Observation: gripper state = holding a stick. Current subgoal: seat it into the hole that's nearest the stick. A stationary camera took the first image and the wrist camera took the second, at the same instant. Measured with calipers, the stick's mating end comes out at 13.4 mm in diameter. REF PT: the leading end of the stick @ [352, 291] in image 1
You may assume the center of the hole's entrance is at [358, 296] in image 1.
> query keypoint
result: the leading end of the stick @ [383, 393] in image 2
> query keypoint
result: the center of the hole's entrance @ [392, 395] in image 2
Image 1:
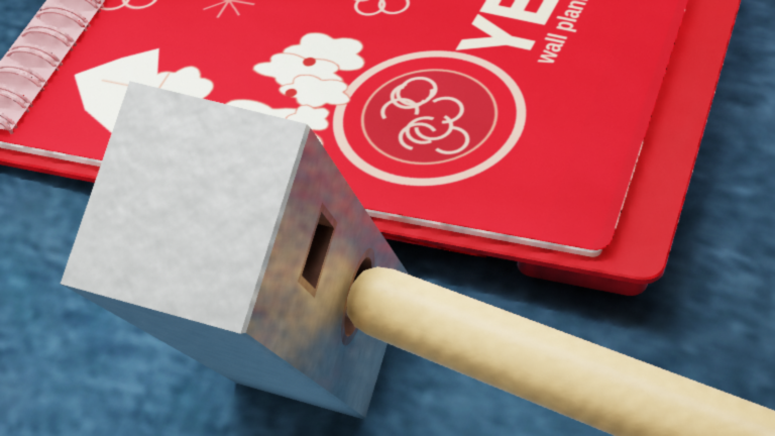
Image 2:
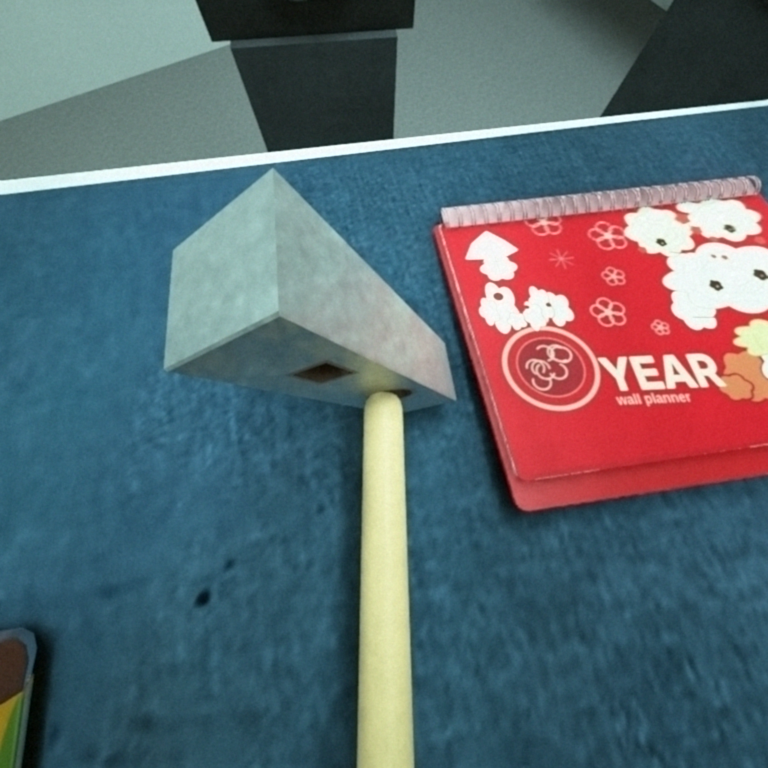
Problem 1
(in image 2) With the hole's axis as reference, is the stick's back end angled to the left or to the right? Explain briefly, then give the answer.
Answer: Leading end at [383, 393]
50 mm back along its center line: [384, 551]
If it were straight, that would be at [405, 549]
The difference has a component of 20.8 px to the left
At about 3.25 px/mm, that's 20.8 / 3.25 = 6.4 mm
Its back end leans asin(6.4 / 50) = 7° that way, so its leading end points to the right
Answer: Left
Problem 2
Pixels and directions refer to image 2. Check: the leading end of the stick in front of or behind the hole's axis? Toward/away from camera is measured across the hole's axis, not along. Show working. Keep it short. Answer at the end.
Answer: Image 2: leading end at [383, 393], hole at [392, 395]
Image 1: leading end at [352, 291], hole at [358, 296]
Let g be the gap along the axis, d the offset away from image 2's camera, and s the offset to the right in image 2
s ≈ -3.1 mm
In image 2 it looks -1.3 mm out along the axis: 0.97 g + 0.23 d = -1.3
In image 1 it looks -0.7 mm across the axis (down is positive): 0.57 d - 0.82 s = -0.7
Solving: g = 0.0 mm, d = -5.7 mm
Answer: In front
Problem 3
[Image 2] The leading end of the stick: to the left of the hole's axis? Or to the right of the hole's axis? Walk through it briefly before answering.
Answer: Leading end at [383, 393], hole at [392, 395]
Gap along the axis ≈ 0.1 mm
Pushed straight in, it lands at [383, 392]
Its miss has a component of 8.5 px to the left
Scale that way ≈ 2.74 px/mm
Offset = 8.5 / 2.74 = 3.1 mm
Answer: Left
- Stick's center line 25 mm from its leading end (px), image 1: [474, 338]
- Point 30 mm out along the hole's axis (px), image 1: [509, 337]
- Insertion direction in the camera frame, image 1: [-0.95, -0.24, 0.21]
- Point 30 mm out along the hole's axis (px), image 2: [404, 478]
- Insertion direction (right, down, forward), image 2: [-0.14, -0.95, 0.27]
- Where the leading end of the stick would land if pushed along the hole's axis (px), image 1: [351, 291]
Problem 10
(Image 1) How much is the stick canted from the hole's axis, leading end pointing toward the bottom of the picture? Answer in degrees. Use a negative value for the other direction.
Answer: -6
